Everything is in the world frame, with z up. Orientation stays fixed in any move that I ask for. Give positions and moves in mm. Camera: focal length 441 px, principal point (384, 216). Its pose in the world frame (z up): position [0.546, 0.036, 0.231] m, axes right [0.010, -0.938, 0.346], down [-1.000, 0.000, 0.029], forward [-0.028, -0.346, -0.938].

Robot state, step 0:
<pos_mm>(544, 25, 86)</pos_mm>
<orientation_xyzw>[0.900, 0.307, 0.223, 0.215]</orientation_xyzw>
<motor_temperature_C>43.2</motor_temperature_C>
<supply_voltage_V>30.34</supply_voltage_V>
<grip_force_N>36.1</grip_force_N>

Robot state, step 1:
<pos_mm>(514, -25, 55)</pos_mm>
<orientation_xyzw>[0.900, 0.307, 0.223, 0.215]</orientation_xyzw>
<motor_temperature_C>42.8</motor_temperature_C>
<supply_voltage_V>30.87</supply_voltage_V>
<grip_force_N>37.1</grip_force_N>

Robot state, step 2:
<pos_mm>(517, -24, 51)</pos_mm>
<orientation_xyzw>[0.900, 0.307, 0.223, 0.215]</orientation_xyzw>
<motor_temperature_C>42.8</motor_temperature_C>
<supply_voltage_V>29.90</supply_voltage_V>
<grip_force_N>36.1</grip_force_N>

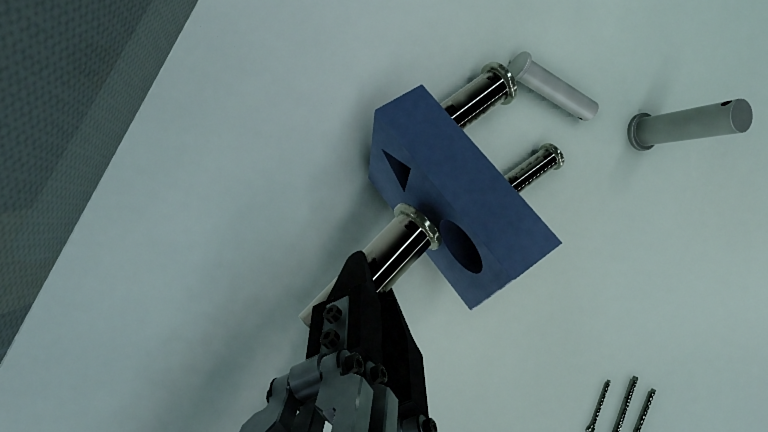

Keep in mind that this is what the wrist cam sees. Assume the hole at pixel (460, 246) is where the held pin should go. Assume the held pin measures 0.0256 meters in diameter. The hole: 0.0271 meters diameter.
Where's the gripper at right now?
(517, -24, 51)
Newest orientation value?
[0.900, 0.307, 0.223, 0.215]
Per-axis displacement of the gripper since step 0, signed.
(-27, -49, -35)
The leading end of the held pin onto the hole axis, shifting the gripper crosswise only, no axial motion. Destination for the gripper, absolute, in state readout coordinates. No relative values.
(505, -31, 64)
